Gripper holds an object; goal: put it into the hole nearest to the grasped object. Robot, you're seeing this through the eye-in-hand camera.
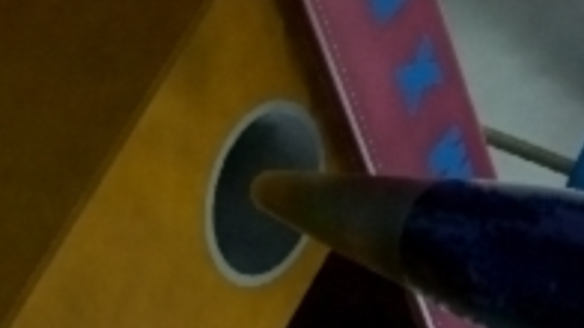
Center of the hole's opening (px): (267, 193)
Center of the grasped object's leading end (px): (260, 188)
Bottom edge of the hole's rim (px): (245, 275)
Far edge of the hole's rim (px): (314, 206)
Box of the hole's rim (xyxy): [213, 110, 318, 275]
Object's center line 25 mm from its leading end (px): (508, 257)
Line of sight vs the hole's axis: 54°
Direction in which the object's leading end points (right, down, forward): [-0.73, -0.21, 0.65]
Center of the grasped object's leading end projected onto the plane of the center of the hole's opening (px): (201, 172)

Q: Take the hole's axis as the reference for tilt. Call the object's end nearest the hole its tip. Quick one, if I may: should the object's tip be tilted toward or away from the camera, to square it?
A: Toward

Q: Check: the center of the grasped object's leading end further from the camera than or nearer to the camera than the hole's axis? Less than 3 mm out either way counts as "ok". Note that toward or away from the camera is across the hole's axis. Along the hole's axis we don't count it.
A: Nearer

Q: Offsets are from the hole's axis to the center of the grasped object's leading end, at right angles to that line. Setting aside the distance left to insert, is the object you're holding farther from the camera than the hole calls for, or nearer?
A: Nearer
